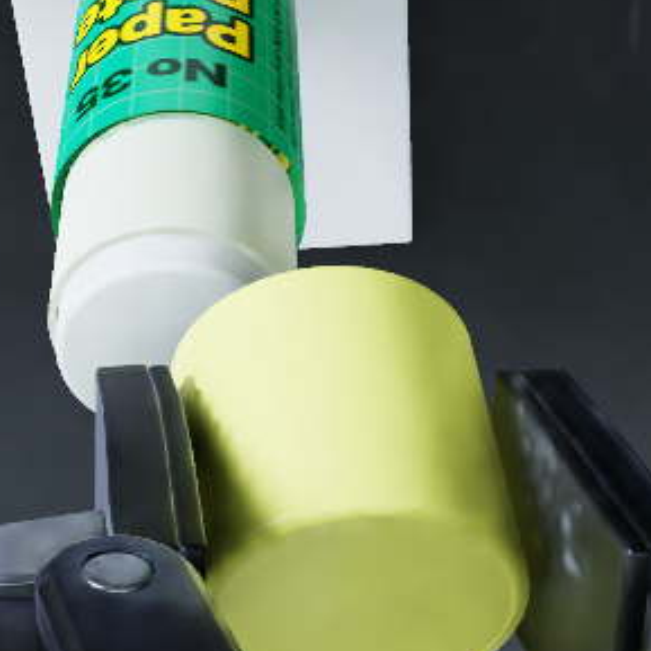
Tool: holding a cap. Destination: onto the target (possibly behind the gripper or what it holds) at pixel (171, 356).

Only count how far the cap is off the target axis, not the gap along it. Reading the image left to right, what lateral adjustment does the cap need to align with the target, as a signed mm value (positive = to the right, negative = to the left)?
-15.2 mm
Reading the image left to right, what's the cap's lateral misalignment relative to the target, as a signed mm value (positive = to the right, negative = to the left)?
+15.2 mm
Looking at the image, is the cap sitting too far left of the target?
No
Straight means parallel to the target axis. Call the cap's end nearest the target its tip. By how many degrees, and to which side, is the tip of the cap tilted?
5.0° to the left
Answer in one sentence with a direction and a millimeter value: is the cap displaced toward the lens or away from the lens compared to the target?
It is displaced 2.9 mm toward the lens.
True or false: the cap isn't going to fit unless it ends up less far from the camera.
False
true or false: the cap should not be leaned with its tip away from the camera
false
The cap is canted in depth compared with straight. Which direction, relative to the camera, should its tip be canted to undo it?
Away from the camera
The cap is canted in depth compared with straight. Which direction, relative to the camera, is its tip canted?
Toward the camera
